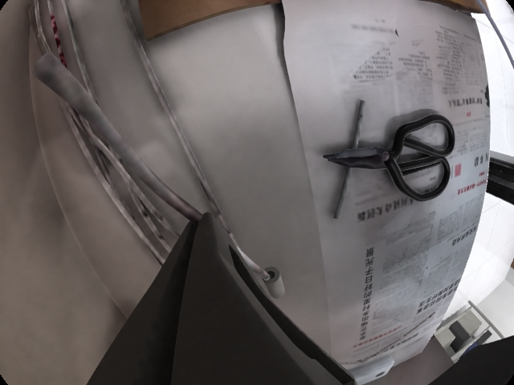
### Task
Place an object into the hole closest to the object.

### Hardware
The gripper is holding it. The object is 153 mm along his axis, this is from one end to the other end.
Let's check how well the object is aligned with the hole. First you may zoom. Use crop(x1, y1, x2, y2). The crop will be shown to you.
crop(220, 210, 320, 310)
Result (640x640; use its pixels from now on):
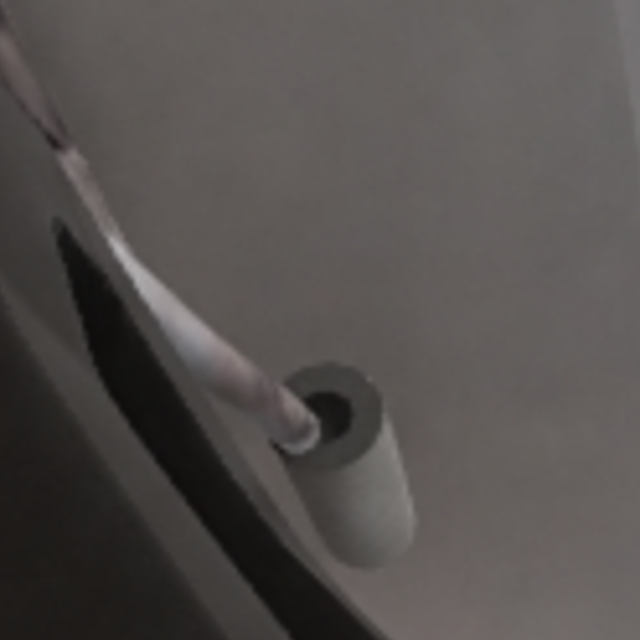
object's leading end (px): (298, 431)
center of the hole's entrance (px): (324, 416)
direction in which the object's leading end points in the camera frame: [0.35, 0.56, 0.75]
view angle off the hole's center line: 22°
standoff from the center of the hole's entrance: 4 mm
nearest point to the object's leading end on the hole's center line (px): (319, 403)
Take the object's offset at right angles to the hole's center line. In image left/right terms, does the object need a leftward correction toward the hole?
No
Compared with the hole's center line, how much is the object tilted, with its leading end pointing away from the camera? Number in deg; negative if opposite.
2
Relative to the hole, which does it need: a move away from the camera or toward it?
away
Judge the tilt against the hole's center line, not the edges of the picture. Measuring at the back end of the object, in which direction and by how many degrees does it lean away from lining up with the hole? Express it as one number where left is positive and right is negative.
+11°
